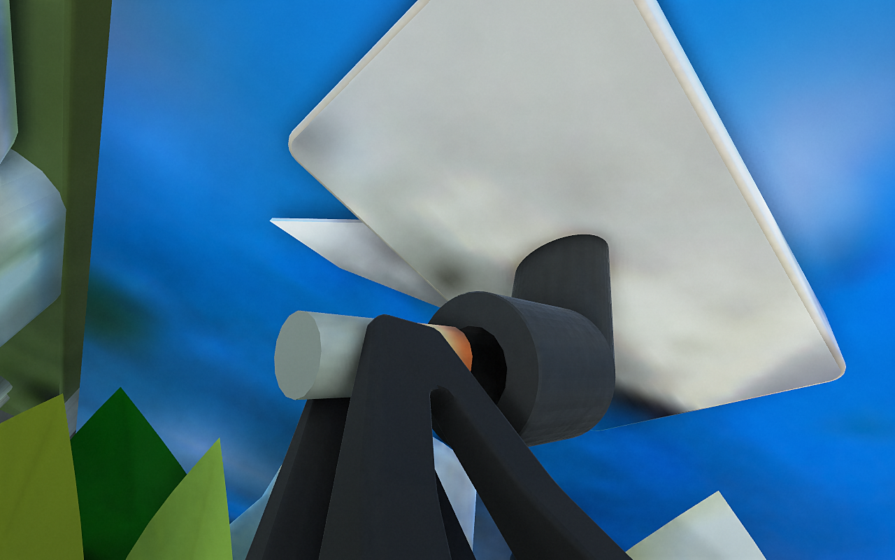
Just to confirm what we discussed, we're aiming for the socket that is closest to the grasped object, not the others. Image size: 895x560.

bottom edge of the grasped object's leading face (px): (446, 392)
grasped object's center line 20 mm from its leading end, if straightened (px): (373, 355)
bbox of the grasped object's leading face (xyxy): [424, 326, 471, 391]
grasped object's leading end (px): (447, 358)
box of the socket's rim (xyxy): [438, 326, 506, 416]
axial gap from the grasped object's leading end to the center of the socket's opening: 4 mm
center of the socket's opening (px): (470, 370)
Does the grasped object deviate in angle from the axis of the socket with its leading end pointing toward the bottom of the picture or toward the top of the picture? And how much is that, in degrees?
0°
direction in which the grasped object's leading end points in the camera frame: [0.67, 0.14, 0.73]
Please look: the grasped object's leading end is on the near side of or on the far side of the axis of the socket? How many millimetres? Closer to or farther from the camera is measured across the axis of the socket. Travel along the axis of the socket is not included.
3 mm to the far side
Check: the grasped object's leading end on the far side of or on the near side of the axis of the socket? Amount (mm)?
3 mm to the far side
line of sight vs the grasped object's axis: 42°
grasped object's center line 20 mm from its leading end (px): (373, 356)
